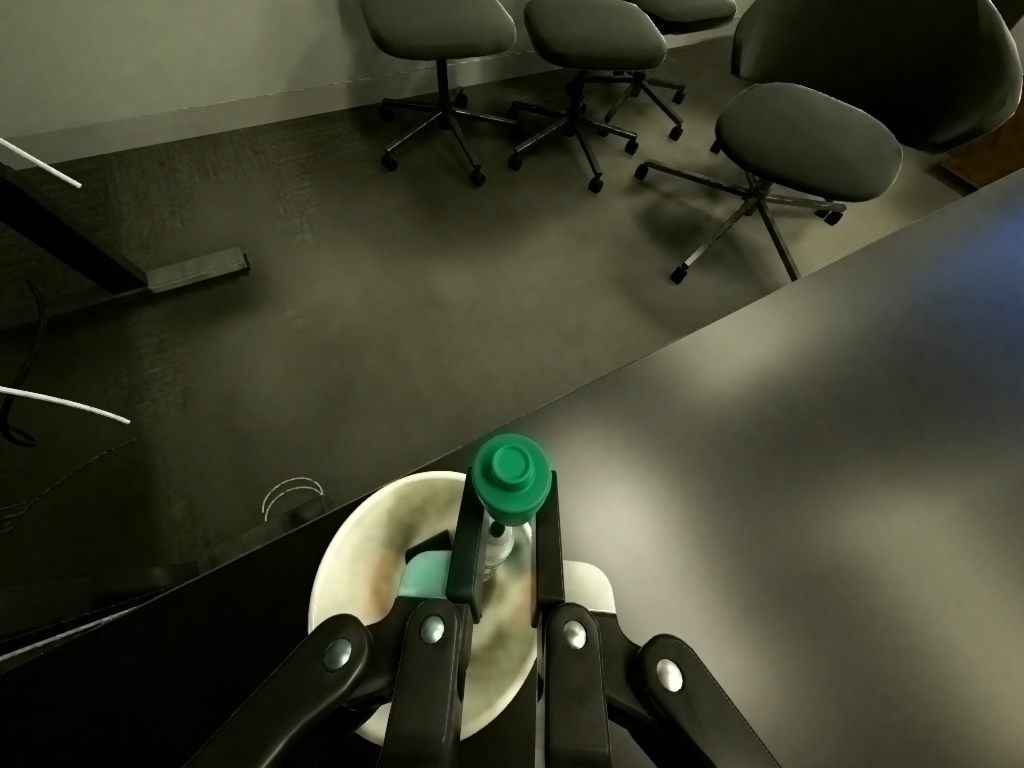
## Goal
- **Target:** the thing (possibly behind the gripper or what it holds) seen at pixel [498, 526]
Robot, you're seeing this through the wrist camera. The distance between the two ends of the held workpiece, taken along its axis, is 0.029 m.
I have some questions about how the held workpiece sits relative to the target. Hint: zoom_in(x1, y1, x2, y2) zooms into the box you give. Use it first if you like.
zoom_in(450, 450, 560, 560)
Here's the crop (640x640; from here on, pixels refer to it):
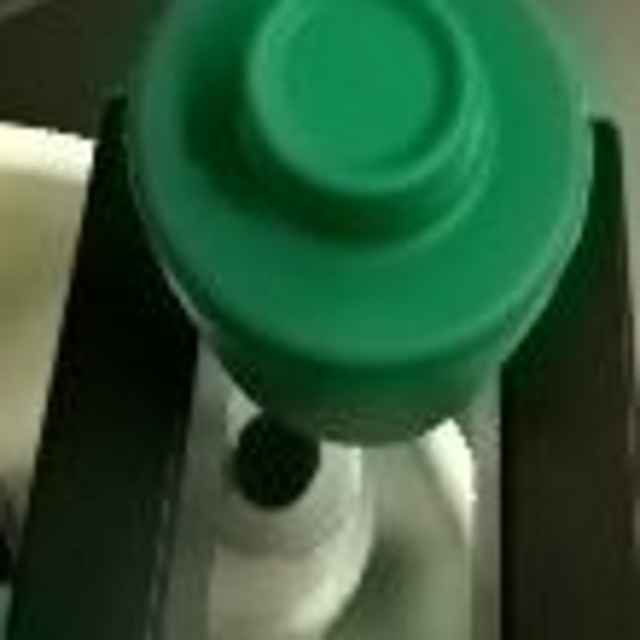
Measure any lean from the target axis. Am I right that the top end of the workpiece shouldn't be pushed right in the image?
No
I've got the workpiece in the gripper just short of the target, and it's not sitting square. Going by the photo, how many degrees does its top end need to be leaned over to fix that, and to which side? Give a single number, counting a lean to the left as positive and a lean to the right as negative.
-4°
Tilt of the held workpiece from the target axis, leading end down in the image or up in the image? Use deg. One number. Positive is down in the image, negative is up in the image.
7
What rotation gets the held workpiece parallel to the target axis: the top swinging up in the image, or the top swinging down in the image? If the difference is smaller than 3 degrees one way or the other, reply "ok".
down
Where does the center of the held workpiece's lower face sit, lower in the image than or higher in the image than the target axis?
higher
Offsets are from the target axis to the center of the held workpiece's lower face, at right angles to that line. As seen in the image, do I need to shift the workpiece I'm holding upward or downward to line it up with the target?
downward
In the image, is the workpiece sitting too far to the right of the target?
Yes
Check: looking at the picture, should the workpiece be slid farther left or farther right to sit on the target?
Farther left
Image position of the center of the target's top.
(283, 445)
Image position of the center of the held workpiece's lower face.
(354, 269)
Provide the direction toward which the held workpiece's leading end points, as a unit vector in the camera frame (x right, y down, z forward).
[-0.01, 0.55, 0.83]
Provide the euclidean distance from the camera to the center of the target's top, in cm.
13.0 cm
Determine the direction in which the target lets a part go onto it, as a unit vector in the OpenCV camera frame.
[-0.08, 0.44, 0.90]
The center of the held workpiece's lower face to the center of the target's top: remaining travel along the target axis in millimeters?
Unclear from nearly end-on: roughly 22 to 36 mm. A look from the side would help.
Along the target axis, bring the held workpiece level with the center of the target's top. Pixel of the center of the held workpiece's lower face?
(319, 334)
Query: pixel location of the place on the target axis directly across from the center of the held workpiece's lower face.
(310, 407)
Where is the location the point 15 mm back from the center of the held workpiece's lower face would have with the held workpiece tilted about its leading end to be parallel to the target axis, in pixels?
(383, 217)
